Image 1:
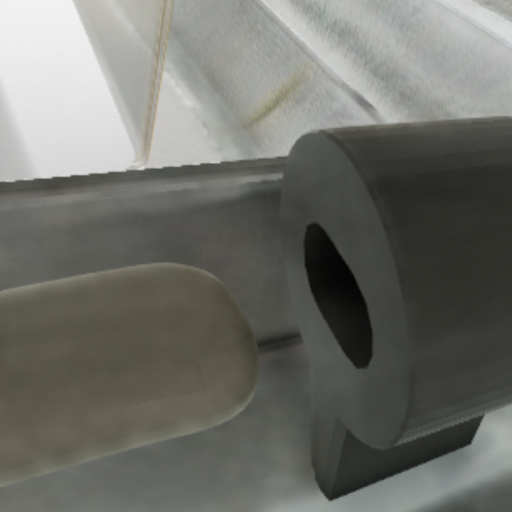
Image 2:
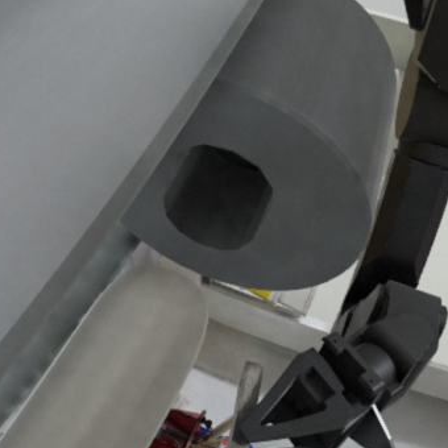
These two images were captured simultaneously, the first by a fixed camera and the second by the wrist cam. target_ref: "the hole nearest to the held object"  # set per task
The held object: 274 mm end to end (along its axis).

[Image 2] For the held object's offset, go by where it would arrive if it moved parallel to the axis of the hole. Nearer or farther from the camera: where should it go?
nearer
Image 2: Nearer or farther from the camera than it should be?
farther
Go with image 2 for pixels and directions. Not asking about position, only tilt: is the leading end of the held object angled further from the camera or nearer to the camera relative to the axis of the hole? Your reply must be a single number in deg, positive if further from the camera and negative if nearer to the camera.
-3
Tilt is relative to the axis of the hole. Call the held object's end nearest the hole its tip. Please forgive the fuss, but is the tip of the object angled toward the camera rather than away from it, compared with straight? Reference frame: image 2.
Yes
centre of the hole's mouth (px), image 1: (335, 295)
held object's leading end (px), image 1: (243, 328)
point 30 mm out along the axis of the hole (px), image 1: (115, 341)
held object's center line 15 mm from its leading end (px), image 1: (124, 359)
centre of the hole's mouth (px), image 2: (213, 203)
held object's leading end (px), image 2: (172, 286)
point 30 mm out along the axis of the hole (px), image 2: (123, 370)
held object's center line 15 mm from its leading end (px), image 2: (121, 373)
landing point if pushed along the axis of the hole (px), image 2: (210, 212)
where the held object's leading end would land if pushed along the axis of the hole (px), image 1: (343, 306)
